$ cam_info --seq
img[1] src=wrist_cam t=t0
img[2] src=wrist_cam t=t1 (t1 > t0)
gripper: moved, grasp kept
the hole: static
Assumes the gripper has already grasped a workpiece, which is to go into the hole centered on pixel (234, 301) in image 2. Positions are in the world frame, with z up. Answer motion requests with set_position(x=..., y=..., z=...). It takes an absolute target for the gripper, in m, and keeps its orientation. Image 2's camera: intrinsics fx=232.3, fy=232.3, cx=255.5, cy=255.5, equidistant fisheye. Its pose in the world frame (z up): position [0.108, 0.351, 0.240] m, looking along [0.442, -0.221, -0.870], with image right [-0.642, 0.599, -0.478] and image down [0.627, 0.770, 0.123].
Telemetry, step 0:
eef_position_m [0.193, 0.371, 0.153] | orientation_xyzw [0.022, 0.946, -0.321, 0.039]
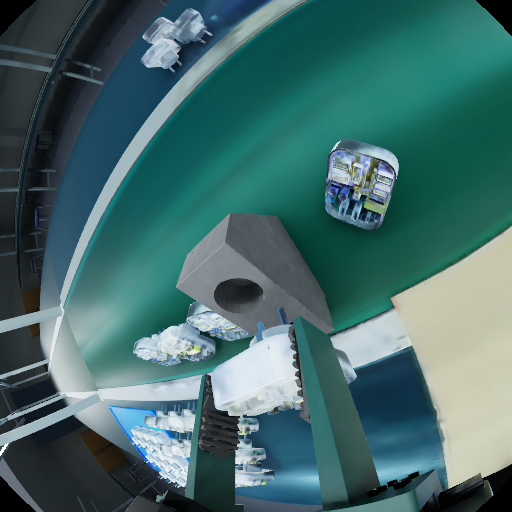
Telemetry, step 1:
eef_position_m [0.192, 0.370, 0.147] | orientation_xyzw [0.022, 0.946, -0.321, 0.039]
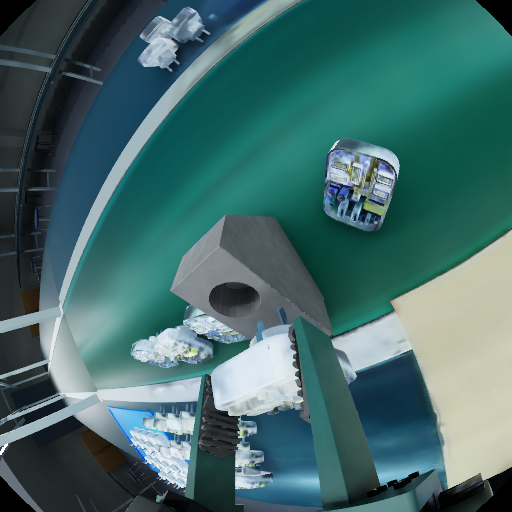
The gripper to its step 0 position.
set_position(x=0.193, y=0.371, z=0.153)
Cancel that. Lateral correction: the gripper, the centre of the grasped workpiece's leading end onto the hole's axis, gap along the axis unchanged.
set_position(x=0.212, y=0.358, z=0.157)
